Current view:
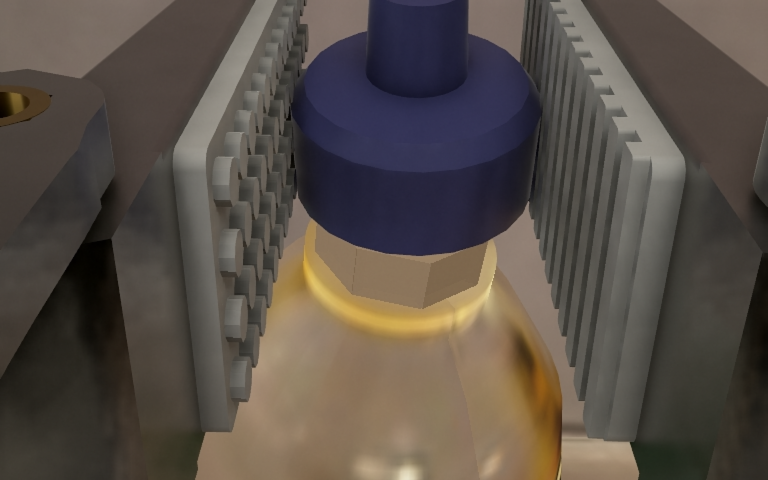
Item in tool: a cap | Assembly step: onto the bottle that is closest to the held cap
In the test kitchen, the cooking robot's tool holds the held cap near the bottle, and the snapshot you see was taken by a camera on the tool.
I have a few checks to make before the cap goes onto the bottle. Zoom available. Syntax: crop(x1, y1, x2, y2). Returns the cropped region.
crop(220, 0, 650, 430)
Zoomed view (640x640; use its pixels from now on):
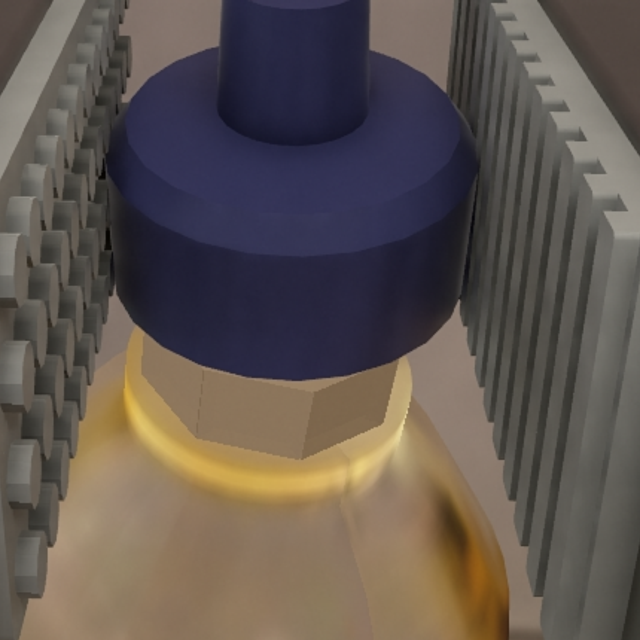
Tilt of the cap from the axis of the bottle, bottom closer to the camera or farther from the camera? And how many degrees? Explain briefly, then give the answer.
Bottom at (287, 264)
20 mm back along its center line: (295, 5)
If it were straight, that would be at (328, 11)
The difference has a component of 2.1 px farther from the camera
At about 7.76 px/mm, that's 2.1 / 7.76 = 0.3 mm
Its rear end leans asin(0.3 / 20) = 1° that way, so its bottom points closer to the camera
=> closer, 1 deg
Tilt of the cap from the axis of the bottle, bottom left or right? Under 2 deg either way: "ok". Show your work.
Bottom at (287, 264)
20 mm back along its center line: (295, 5)
If it were straight, that would be at (328, 11)
The difference has a component of 33.3 px left
At about 16.2 px/mm, that's 33.3 / 16.2 = 2.1 mm
Its rear end leans asin(2.1 / 20) = 6° that way, so its bottom points right
=> right
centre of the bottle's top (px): (282, 297)
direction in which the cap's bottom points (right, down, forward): [0.00, 0.75, 0.66]
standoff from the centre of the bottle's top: 3.2 mm
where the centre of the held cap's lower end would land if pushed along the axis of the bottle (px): (282, 298)
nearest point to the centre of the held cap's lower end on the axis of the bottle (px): (287, 263)
